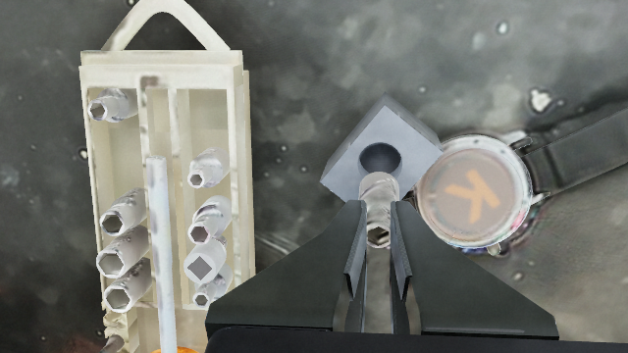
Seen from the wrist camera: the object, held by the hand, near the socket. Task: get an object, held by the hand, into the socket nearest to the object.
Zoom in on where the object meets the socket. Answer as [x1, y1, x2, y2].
[270, 110, 440, 280]
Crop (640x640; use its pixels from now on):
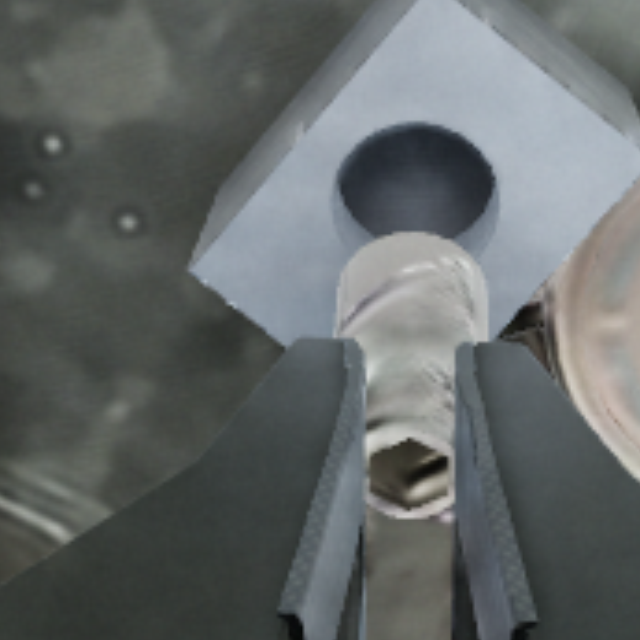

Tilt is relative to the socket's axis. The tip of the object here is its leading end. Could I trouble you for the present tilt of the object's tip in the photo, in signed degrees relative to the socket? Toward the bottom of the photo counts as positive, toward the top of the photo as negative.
-16°

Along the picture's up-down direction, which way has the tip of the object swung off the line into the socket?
Upward

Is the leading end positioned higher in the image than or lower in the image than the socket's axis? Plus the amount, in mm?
Lower, 3.0 mm

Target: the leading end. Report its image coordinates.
(412,292)

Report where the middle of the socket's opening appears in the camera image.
(415,204)

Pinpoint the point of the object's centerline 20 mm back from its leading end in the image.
(409,435)

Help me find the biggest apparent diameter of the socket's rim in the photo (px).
170 px

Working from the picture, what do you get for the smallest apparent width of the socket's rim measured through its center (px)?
162 px

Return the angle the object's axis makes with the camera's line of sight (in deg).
32 degrees

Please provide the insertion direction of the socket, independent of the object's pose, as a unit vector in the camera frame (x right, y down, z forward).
[0.11, -0.25, 0.96]

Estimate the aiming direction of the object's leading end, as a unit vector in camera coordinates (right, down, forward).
[0.10, -0.51, 0.85]

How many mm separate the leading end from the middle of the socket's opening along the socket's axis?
Can't tell exactly when looking along the axis: about 5 to 27 mm. A side view would settle it.

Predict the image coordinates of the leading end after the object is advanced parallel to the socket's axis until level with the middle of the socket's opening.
(414,236)
